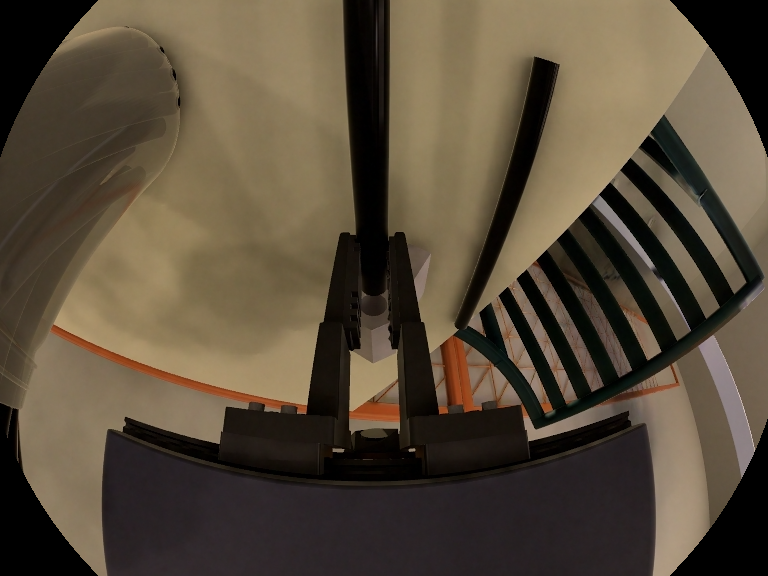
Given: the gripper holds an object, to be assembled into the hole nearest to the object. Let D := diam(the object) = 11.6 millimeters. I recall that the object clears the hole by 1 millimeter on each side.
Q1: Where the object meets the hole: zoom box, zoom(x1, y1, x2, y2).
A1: zoom(280, 200, 430, 350)
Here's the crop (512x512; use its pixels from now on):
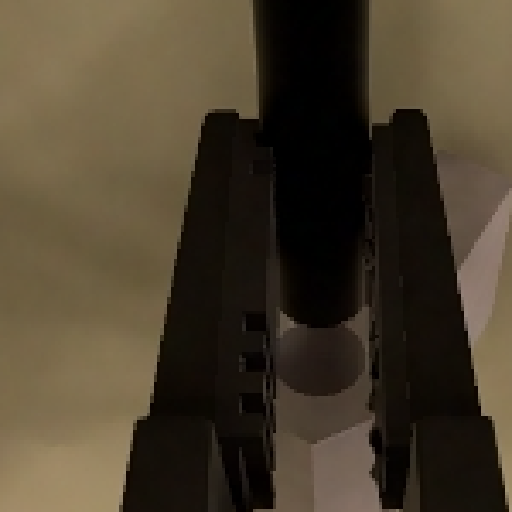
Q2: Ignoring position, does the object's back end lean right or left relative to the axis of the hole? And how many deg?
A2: left, 1°
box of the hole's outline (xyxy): [272, 319, 366, 396]
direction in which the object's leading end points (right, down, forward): [0.00, 0.65, 0.76]
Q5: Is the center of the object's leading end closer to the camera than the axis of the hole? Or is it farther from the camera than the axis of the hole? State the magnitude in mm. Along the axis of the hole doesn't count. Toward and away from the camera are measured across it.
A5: closer, 4.1 mm
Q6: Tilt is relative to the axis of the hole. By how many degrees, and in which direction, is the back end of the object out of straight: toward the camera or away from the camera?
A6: 2°, away from the camera
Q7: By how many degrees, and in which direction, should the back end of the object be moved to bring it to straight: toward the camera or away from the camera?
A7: 2°, toward the camera
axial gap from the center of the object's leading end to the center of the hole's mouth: 19.5 mm
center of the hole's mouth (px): (319, 356)
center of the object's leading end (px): (321, 292)
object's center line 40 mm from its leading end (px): (311, 13)
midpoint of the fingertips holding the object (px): (316, 166)
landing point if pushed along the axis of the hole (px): (323, 380)
